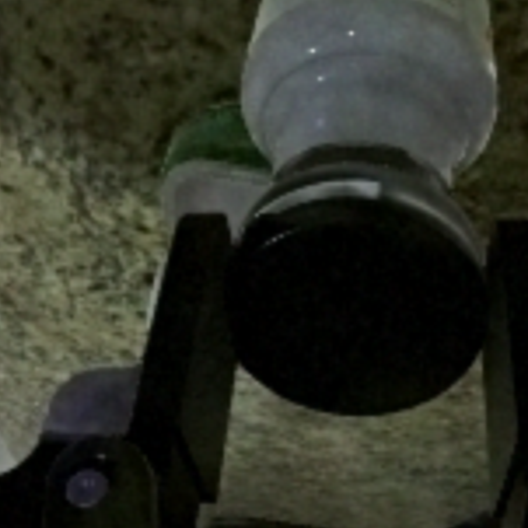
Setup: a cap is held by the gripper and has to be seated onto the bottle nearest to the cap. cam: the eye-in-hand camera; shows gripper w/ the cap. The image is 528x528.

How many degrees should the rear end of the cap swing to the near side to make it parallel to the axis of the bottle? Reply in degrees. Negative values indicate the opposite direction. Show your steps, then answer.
If it were straight, the cap would be seen about 57° from end-on
It's seen about 37° from end-on
Its rear end leans 57 - 37 = 20° to the near side, so its leading end points to the far side
Answer: -20
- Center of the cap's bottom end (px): (357, 271)
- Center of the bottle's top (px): (360, 203)
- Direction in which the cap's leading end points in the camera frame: [0.06, -0.56, 0.82]
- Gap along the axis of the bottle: 14.0 mm
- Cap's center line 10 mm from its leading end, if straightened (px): (353, 326)
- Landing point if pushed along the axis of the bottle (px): (362, 202)
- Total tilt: 20°
